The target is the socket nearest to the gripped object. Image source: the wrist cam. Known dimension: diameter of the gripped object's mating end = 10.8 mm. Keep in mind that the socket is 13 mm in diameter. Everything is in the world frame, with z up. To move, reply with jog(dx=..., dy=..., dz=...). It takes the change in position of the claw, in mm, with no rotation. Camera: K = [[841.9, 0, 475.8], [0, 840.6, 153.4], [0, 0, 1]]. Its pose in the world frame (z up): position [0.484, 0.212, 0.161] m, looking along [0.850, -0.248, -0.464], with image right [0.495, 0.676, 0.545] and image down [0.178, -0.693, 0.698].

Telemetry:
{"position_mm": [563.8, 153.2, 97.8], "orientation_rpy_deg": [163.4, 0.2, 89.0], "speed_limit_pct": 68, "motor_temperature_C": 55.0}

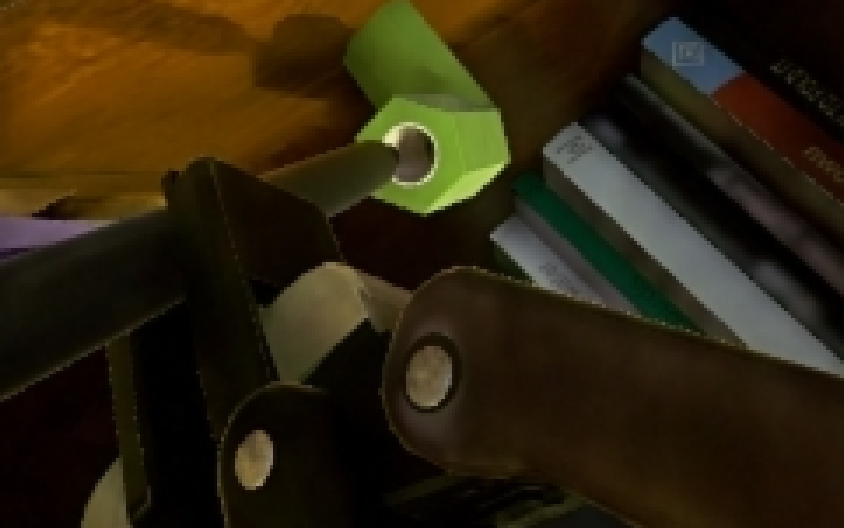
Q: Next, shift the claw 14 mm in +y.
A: jog(dx=0.0, dy=14.0, dz=0.0)
